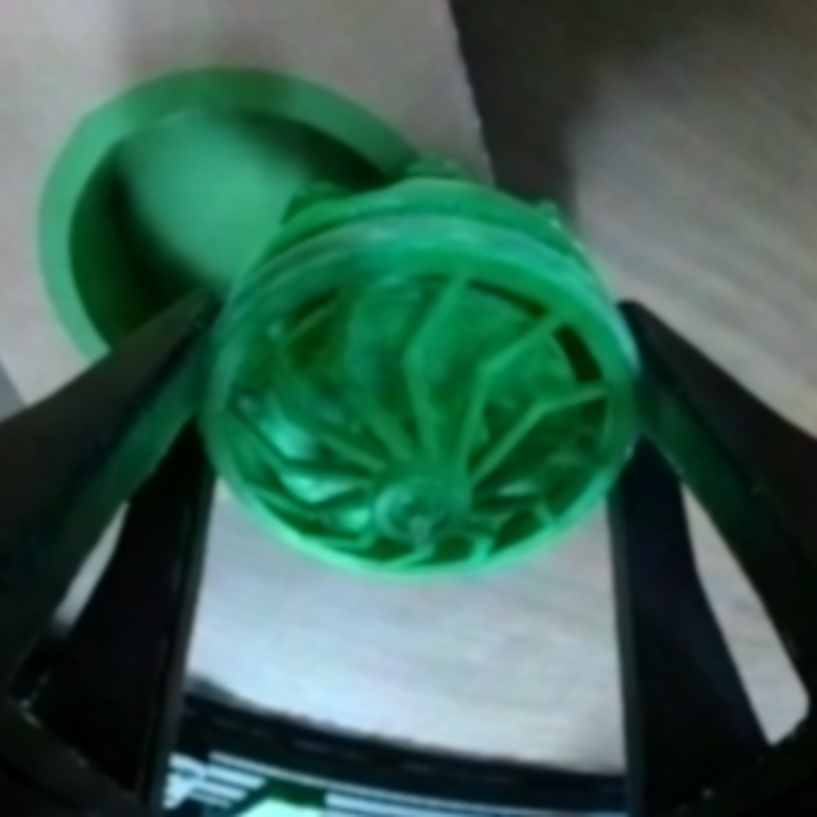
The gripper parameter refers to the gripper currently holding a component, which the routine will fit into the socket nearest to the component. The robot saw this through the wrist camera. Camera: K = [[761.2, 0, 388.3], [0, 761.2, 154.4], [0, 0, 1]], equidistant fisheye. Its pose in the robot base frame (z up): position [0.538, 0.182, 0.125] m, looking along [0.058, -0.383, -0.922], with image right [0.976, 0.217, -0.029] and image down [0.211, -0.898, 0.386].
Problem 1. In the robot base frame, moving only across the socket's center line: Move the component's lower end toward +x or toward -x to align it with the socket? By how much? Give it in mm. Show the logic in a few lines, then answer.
Move to the right ≈ -24.8 mm, along [1.00, 0.04, 0.00]
Move further from the camera ≈ -0.4 mm, along [0.04, -1.00, 0.00]
x: -24.8 × 1.0 + -0.4 × 0.04 = -24.8 mm
=> -x, 24.8 mm
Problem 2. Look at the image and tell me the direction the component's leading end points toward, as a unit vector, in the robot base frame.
[0.01, -0.05, -1.00]
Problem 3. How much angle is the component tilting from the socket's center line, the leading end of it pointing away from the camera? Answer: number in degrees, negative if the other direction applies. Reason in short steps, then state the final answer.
Leading end at [418, 326]
30 mm back along its center line: [418, 478]
If it were straight, that would be at [419, 489]
The difference has a component of 10.6 px nearer to the camera
At about 6.49 px/mm, that's 10.6 / 6.49 = 1.6 mm
Its rear end leans asin(1.6 / 30) = 3° that way, so its leading end points further from the camera
=> 3
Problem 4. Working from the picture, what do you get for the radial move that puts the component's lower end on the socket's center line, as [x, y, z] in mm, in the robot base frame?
[-24.8, -0.5, 0.0]
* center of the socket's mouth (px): [241, 284]
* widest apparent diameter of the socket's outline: 372 px
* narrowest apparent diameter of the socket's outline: 306 px
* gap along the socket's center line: 1.9 mm
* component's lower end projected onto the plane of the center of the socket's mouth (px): [418, 318]
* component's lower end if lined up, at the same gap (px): [239, 292]
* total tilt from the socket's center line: 3°
